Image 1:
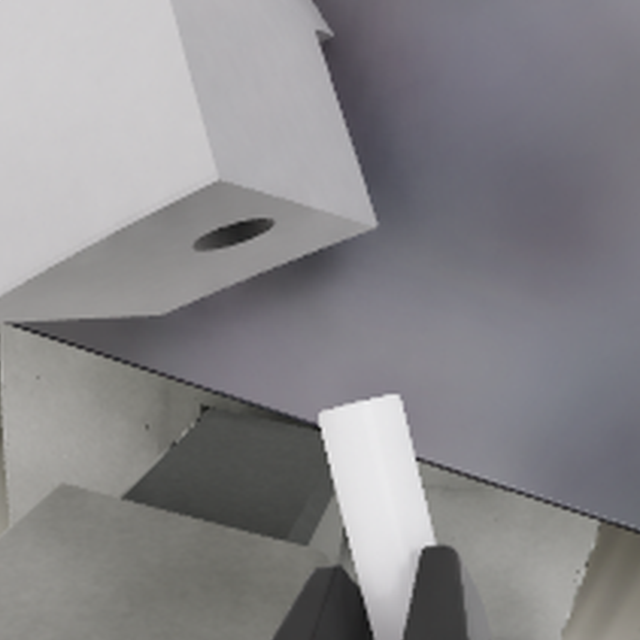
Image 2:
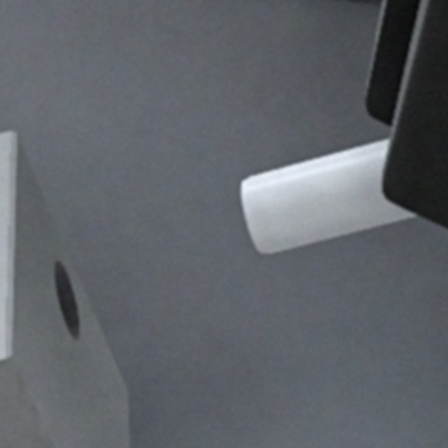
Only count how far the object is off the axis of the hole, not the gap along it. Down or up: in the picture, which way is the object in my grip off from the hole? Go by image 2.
up
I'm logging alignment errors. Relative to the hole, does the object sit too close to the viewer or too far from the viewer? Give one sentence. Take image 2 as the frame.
It sits too far from the viewer.
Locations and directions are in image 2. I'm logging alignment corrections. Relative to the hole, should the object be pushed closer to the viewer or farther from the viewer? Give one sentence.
It should be pushed closer to the viewer.
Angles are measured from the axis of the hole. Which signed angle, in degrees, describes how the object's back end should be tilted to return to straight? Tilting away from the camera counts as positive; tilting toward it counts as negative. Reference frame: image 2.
+4.2°
